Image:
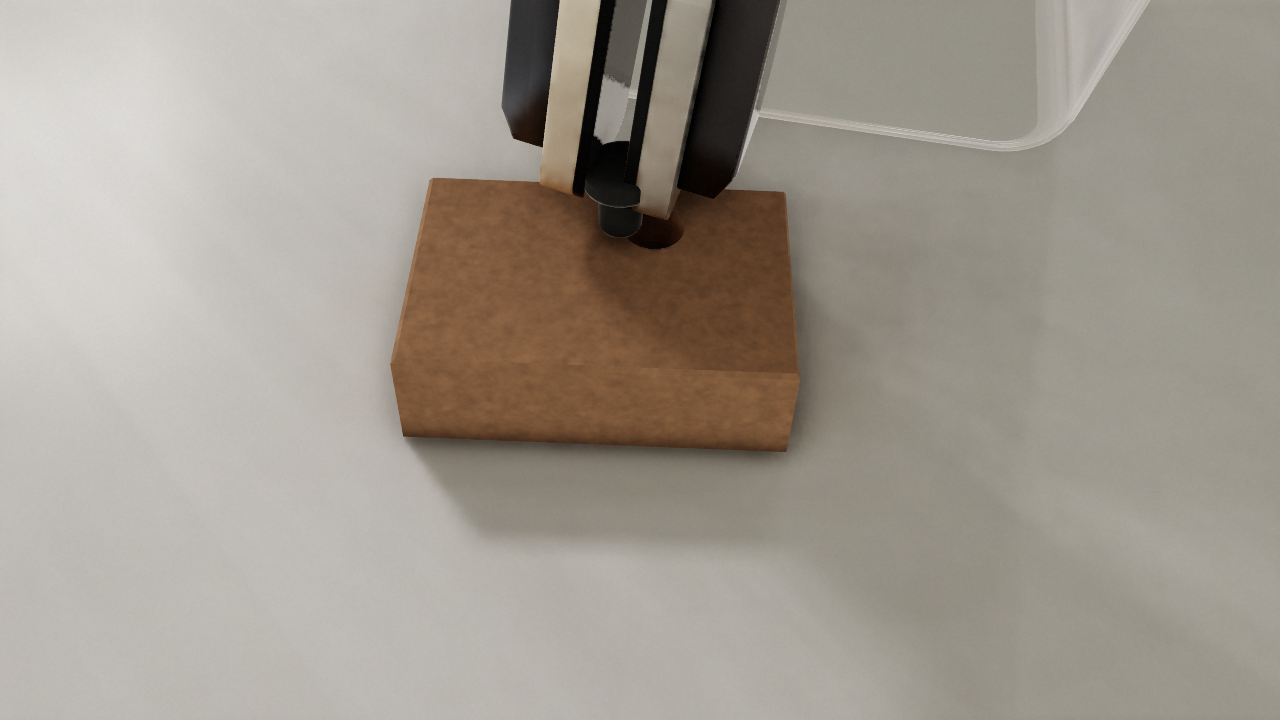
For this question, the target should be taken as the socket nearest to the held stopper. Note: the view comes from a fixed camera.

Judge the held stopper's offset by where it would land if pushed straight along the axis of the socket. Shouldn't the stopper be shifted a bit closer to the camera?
No

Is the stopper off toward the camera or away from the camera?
toward the camera

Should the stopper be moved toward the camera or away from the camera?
away from the camera

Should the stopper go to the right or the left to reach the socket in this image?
The right

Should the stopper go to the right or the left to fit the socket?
It should go to the right.
